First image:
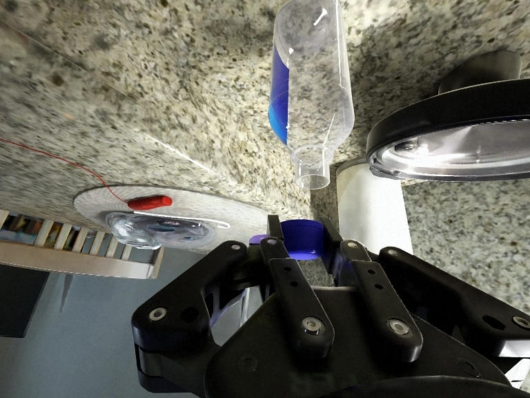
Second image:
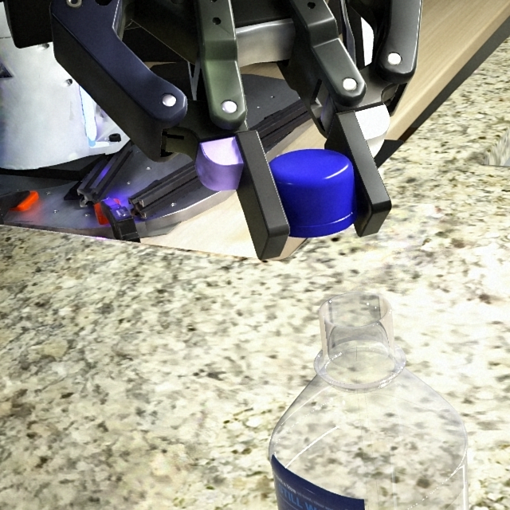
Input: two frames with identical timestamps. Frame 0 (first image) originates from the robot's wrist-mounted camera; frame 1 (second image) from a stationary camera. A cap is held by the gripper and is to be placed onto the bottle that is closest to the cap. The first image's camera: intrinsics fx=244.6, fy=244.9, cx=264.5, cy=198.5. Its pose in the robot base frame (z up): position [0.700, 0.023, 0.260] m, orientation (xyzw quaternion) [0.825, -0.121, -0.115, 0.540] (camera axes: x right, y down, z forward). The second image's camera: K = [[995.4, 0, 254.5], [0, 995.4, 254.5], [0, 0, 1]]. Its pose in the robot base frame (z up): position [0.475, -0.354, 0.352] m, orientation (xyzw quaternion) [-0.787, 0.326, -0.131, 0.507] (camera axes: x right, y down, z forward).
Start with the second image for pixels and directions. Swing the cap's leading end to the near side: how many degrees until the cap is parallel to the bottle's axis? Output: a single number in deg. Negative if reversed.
0
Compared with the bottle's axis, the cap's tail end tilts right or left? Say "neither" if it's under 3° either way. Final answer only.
neither
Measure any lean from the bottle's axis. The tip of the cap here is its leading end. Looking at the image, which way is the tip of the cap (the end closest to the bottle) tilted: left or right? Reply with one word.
left
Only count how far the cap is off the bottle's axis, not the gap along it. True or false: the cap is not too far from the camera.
False
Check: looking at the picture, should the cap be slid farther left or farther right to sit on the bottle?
Farther right
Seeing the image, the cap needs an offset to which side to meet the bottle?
The right
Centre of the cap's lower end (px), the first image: (299, 226)
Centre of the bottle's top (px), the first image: (312, 182)
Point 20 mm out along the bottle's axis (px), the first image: (312, 207)
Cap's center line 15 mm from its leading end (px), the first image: (300, 249)
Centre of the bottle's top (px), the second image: (354, 310)
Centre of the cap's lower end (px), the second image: (311, 218)
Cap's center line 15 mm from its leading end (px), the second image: (308, 176)
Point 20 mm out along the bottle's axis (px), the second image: (350, 258)
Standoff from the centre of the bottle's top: 35.6 mm
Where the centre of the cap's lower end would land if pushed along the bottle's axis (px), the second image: (321, 311)
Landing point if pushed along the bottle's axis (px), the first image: (299, 177)
